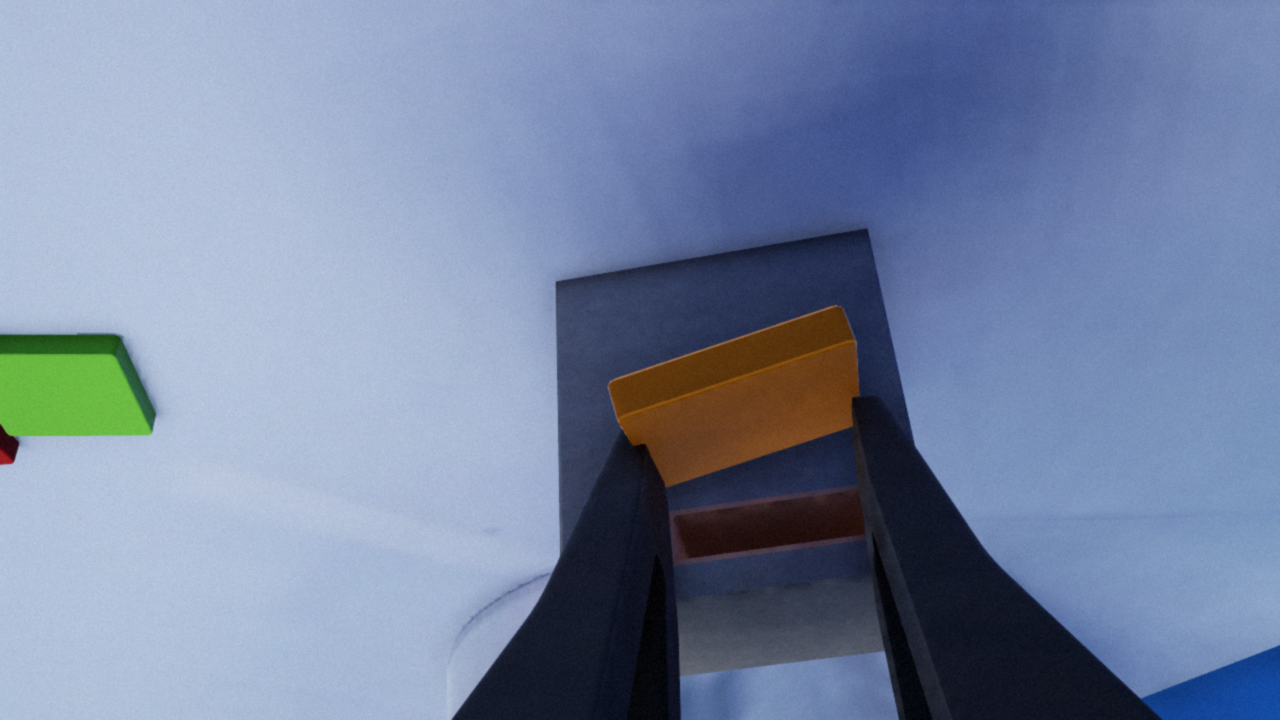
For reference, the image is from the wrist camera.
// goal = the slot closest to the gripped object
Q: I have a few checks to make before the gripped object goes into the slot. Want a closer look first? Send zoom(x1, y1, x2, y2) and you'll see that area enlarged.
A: zoom(560, 230, 1050, 720)
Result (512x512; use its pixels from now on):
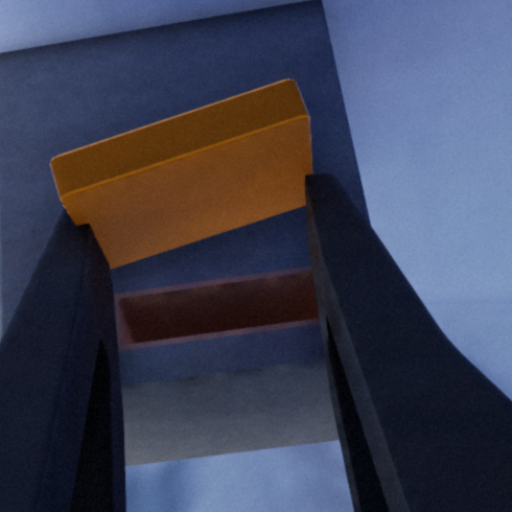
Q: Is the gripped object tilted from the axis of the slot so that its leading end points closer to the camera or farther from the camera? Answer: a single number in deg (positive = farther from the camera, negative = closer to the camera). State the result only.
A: 12
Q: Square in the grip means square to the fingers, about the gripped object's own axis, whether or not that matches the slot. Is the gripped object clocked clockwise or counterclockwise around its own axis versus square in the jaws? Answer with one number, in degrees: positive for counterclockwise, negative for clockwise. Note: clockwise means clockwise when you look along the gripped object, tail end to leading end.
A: 12
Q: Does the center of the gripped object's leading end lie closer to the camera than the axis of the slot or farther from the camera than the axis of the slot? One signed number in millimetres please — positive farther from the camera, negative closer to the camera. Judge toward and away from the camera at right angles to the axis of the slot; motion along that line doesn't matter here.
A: -0.4
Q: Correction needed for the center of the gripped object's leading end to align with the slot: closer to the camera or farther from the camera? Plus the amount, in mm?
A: farther, 0.4 mm
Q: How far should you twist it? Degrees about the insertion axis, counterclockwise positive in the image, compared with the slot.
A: -10
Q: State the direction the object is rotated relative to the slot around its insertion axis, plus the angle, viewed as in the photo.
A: counterclockwise, 10°
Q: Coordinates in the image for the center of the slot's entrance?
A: (223, 307)
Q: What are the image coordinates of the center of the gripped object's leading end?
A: (203, 219)
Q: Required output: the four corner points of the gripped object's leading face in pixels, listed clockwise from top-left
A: (93, 236), (301, 167), (315, 203), (103, 272)
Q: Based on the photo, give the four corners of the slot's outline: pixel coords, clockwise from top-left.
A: (118, 298), (325, 269), (334, 315), (121, 345)
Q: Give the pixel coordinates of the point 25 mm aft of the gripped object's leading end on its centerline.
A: (178, 140)
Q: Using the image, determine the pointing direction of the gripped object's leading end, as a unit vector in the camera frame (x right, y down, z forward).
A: [0.19, 0.38, 0.91]
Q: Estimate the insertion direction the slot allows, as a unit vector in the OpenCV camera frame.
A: [0.20, 0.56, 0.81]
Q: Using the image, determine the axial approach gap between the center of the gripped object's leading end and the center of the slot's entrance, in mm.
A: 23.9 mm
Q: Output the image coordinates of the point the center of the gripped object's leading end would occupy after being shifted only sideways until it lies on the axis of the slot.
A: (202, 216)
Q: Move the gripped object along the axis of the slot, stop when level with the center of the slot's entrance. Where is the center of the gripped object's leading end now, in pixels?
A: (224, 310)
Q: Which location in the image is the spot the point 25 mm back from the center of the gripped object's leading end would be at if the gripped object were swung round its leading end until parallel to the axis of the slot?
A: (173, 96)
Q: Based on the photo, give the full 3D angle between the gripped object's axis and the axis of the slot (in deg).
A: 12°
